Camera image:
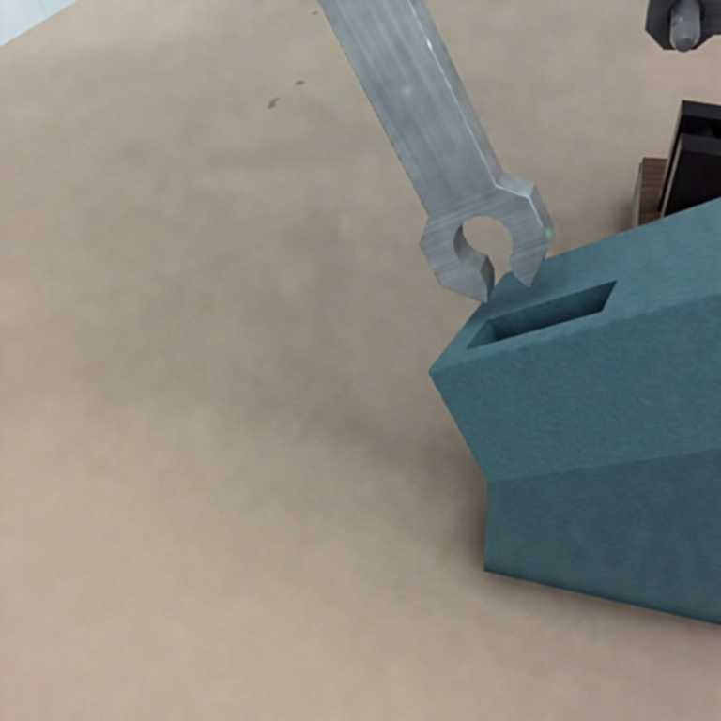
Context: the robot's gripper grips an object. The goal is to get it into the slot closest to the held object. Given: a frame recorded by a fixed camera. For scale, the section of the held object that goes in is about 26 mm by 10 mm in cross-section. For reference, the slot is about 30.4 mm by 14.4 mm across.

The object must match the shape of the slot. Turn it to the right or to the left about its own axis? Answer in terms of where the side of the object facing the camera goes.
left
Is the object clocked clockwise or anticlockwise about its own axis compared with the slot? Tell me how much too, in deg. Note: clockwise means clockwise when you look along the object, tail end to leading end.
anticlockwise, 9 degrees
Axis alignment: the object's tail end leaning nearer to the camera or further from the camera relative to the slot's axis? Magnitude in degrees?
nearer, 4 degrees
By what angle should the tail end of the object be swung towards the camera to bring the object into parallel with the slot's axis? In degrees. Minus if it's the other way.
-4
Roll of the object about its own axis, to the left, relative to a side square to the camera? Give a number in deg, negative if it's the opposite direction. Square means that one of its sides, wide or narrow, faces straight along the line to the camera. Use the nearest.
17
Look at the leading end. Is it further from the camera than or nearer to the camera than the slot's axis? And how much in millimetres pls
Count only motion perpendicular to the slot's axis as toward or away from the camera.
further, 15.9 mm
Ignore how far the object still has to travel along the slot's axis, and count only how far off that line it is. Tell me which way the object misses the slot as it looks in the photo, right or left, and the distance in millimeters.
Left, 2.4 millimeters
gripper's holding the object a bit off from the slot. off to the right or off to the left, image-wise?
to the left
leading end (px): (511, 286)
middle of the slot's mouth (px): (538, 316)
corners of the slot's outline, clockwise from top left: (486, 320), (617, 279), (602, 311), (463, 351)
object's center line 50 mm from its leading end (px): (408, 76)
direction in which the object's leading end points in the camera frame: [0.48, 0.82, 0.32]
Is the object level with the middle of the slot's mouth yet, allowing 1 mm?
no
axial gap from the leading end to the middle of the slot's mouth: 3.8 mm
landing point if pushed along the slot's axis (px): (518, 301)
